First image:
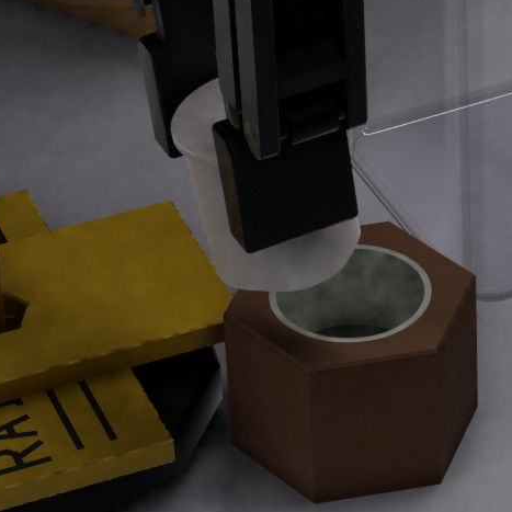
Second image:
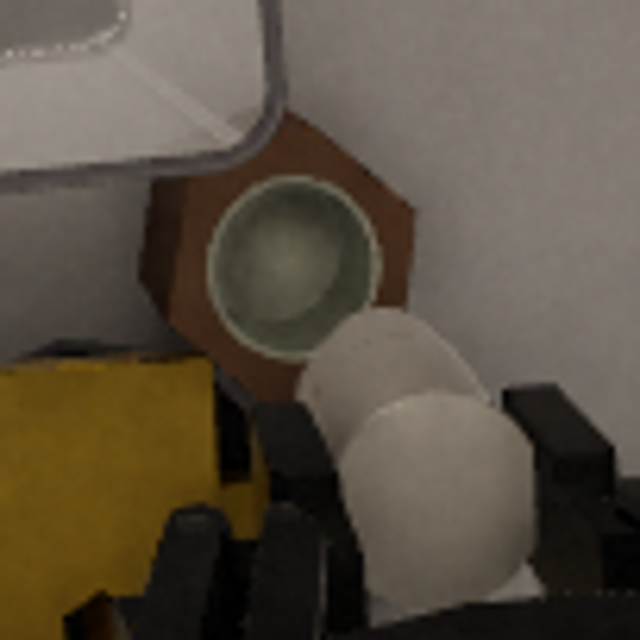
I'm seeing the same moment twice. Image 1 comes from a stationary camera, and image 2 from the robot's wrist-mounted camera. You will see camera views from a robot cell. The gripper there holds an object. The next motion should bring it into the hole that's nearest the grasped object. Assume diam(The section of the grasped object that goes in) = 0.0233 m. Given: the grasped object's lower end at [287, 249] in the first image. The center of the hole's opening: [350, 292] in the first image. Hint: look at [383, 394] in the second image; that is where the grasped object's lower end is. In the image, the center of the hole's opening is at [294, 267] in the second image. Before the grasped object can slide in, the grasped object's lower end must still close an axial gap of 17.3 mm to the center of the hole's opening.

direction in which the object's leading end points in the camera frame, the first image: [0.18, 0.83, 0.53]
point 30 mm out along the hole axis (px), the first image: [344, 138]
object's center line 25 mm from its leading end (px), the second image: [435, 498]
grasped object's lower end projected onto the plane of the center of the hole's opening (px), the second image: [345, 354]
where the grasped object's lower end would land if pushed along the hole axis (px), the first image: [292, 337]
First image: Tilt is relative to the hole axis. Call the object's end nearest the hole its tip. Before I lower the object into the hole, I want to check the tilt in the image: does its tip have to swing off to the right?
No
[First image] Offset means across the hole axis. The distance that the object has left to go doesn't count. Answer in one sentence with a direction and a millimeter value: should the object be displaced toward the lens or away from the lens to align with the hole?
It should be displaced 11.1 mm away from the lens.
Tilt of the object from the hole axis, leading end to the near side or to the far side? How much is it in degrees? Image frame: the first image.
near side, 2°
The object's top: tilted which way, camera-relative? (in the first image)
Away from the camera.
